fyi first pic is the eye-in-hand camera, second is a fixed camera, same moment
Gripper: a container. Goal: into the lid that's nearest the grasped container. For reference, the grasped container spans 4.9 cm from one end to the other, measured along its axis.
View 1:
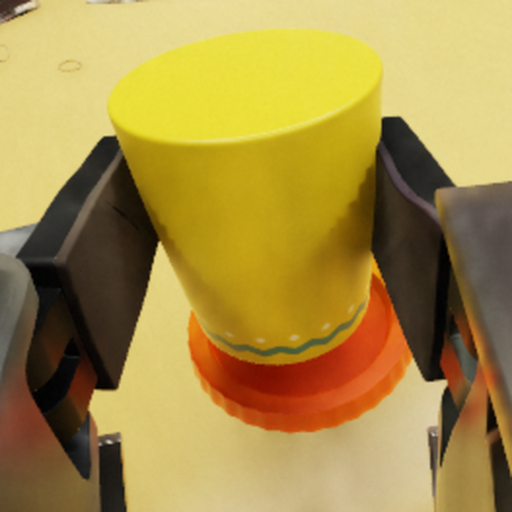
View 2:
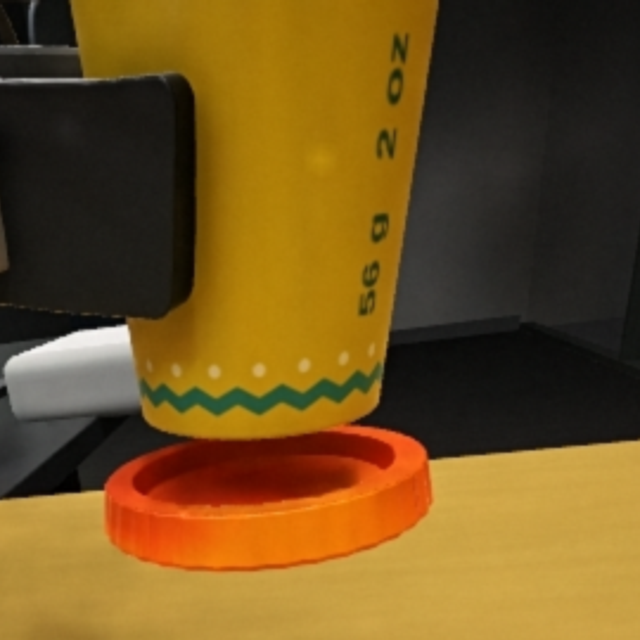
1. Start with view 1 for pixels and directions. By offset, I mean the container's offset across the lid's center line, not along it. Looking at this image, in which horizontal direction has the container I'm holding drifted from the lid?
To the left.

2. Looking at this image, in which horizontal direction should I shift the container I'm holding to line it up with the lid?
To the right.

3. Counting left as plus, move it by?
-2.2 mm

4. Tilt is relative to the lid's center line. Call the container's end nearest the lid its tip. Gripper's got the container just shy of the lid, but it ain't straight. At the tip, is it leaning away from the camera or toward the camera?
Toward

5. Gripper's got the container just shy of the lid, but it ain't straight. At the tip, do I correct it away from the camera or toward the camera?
Away

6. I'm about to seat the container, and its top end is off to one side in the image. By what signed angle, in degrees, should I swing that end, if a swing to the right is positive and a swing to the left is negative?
-2°
